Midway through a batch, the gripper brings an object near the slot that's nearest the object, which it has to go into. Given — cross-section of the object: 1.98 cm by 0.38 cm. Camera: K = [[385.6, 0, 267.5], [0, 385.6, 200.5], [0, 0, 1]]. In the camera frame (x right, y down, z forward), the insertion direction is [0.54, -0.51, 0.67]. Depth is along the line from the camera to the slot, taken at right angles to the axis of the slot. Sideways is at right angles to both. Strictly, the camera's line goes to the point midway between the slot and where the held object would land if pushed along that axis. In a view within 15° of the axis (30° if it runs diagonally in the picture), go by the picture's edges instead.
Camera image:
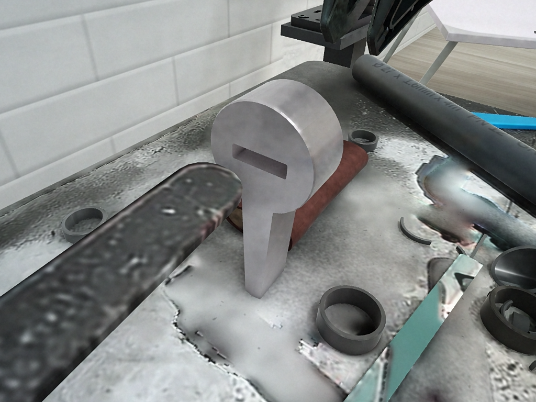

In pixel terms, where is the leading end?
[226, 172]
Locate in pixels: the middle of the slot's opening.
[258, 161]
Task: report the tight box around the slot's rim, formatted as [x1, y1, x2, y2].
[232, 142, 287, 180]
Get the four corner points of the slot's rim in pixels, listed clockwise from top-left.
[232, 142], [287, 165], [286, 180], [232, 157]
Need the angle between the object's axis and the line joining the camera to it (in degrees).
46°
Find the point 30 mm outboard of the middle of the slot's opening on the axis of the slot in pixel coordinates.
[199, 207]
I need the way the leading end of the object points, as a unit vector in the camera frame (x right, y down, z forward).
[0.47, -0.51, 0.72]
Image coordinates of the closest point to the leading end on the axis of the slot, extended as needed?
[229, 184]
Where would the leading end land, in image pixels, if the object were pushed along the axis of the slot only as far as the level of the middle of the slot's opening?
[256, 149]
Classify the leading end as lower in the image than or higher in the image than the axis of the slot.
higher
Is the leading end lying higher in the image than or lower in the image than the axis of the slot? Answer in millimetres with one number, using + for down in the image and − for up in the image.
-3.3
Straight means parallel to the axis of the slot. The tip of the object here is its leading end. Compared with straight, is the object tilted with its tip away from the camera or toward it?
It's tilted with its tip away from the camera.
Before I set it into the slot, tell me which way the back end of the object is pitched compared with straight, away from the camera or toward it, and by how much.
Toward the camera by 4°
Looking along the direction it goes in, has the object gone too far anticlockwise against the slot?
No
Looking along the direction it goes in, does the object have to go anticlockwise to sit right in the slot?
Yes
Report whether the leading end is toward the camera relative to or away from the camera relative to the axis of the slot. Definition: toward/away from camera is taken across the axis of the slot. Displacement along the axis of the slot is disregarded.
toward
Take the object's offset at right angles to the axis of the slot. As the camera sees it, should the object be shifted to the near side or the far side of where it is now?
the far side
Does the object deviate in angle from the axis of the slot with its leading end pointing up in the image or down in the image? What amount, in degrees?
up, 2°
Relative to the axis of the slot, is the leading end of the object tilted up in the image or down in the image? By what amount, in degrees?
up, 2°
